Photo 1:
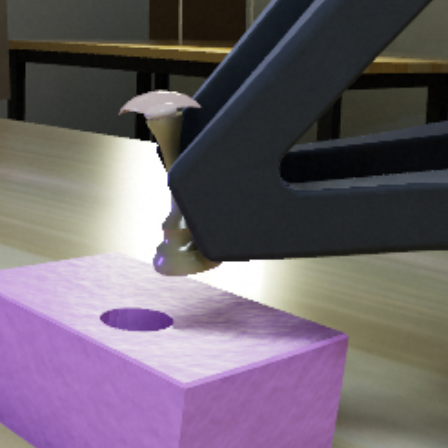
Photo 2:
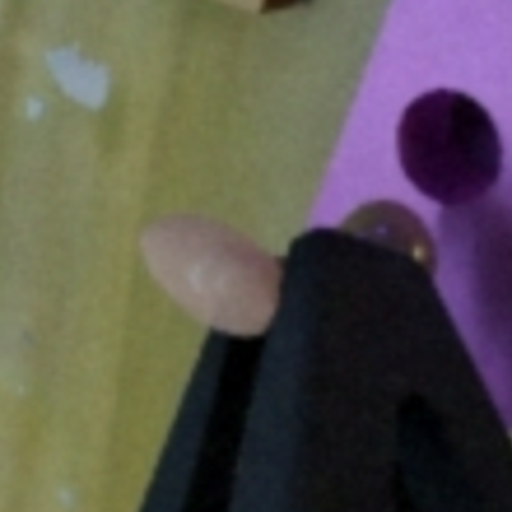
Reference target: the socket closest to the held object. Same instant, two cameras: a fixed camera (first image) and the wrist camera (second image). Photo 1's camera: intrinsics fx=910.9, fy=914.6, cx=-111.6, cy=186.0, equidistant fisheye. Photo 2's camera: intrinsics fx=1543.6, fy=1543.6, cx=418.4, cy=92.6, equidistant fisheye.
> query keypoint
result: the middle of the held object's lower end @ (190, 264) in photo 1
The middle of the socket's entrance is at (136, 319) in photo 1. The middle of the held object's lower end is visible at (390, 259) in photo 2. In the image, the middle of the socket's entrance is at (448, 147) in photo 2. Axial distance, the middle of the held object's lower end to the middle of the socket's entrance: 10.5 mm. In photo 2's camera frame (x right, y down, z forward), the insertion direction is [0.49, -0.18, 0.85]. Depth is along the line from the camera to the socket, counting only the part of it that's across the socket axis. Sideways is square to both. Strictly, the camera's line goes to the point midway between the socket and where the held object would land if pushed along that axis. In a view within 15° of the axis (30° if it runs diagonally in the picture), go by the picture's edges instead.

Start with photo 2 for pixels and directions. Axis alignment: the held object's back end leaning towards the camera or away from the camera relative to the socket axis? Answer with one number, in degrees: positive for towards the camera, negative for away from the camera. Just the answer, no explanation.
-1

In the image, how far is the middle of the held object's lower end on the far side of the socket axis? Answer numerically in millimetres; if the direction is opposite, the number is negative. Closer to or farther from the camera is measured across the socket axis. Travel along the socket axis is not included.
4.8
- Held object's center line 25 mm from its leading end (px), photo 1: (161, 99)
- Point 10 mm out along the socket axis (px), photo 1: (140, 257)
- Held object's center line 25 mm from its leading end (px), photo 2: (206, 276)
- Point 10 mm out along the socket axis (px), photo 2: (397, 170)
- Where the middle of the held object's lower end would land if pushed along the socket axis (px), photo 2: (443, 230)
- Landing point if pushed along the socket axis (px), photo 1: (185, 330)
